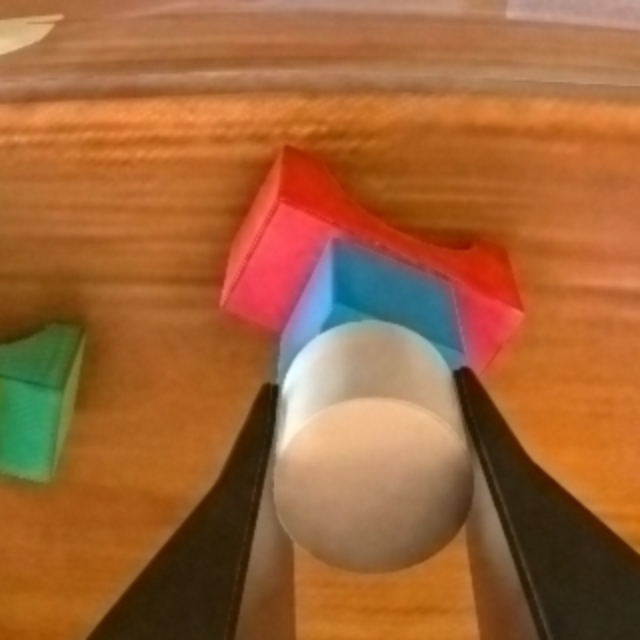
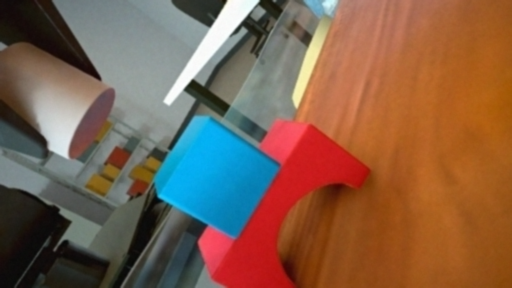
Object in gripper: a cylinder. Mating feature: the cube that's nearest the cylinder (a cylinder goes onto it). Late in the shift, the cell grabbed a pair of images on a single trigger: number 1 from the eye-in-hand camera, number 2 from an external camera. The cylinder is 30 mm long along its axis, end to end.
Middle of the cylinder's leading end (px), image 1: (368, 400)
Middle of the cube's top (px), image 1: (369, 387)
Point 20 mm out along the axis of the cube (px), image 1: (372, 450)
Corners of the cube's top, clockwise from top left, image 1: (334, 300), (470, 355), (401, 465), (272, 418)
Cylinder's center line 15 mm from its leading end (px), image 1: (371, 442)
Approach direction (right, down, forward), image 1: [-0.04, -0.61, 0.79]
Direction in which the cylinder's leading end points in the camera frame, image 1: [-0.04, -0.46, 0.89]
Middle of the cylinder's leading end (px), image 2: (93, 123)
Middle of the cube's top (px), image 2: (178, 150)
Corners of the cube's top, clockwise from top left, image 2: (194, 115), (211, 115), (157, 198), (152, 178)
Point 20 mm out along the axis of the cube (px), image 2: (124, 117)
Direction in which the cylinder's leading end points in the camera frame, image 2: [0.86, 0.47, 0.19]
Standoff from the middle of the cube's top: 27.5 mm
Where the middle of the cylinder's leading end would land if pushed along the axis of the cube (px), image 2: (162, 164)
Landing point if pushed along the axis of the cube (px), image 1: (365, 315)
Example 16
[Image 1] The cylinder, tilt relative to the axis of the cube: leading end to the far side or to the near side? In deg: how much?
10° to the far side
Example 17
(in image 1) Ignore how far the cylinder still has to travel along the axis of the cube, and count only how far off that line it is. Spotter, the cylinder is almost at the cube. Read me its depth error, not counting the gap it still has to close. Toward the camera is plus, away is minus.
+16.3 mm
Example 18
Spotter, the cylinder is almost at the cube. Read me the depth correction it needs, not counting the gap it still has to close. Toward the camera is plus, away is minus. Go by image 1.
-16.3 mm
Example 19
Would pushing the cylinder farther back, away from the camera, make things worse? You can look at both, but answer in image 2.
Yes
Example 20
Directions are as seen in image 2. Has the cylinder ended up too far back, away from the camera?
Yes
